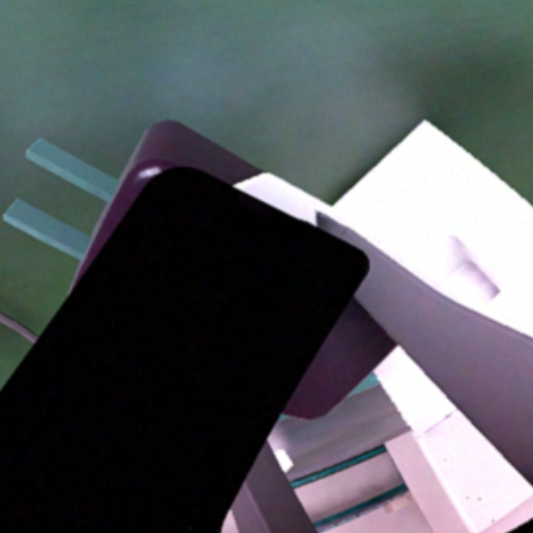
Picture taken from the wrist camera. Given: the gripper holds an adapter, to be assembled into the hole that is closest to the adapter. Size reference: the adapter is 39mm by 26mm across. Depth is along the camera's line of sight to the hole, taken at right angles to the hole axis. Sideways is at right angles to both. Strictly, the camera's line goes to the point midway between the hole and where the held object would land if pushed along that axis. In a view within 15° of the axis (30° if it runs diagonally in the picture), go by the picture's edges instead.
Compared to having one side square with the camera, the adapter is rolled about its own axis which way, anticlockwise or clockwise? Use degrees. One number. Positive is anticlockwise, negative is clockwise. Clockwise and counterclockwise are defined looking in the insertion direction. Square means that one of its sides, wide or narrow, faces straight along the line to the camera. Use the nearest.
-31
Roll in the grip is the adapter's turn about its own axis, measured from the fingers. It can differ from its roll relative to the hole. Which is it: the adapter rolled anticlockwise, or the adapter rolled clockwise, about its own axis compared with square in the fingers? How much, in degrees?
anticlockwise, 1°
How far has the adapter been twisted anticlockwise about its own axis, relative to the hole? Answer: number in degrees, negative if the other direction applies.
1
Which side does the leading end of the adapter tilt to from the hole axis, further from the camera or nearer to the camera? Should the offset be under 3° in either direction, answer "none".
nearer
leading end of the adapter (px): (356, 334)
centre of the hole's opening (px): (429, 301)
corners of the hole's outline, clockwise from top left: (361, 311), (451, 230), (505, 287), (404, 374)
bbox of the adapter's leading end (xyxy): [299, 248, 433, 422]
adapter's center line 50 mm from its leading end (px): (149, 246)
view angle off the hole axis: 23°
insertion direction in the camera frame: [0.53, 0.43, 0.73]
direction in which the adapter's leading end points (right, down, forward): [0.76, 0.44, 0.47]
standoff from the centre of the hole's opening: 36 mm
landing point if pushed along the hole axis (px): (410, 355)
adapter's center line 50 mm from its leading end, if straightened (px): (188, 262)
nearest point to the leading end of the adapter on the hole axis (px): (382, 263)
